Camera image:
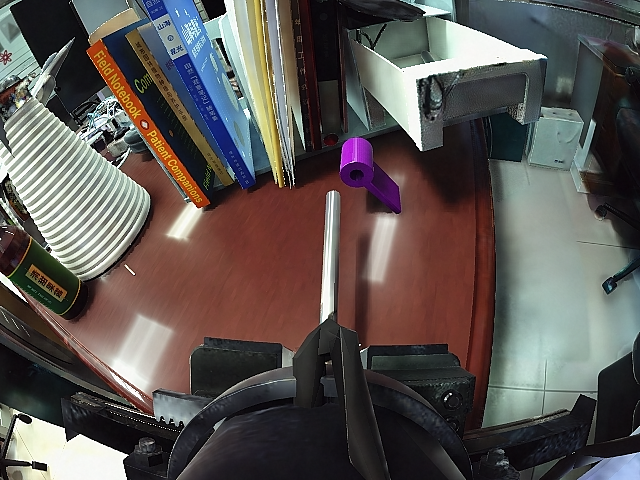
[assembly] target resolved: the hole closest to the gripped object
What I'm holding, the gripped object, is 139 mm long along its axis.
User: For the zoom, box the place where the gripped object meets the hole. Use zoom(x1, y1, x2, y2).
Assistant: zoom(290, 130, 400, 240)
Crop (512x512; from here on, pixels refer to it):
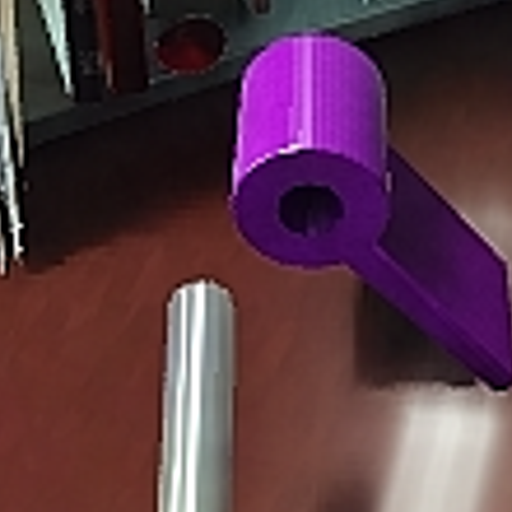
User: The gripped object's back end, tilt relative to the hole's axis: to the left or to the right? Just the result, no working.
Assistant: Right
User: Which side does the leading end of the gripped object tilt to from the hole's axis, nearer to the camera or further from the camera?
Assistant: Nearer
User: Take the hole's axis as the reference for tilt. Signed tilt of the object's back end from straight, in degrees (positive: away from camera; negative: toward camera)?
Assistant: +6.0°
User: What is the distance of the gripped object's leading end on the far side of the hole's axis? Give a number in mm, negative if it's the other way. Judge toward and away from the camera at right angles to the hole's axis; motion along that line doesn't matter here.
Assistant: -0.4
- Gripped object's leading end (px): [202, 294]
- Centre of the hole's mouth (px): [310, 210]
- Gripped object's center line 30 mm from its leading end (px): [197, 455]
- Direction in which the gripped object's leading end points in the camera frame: [0.05, -0.85, 0.53]
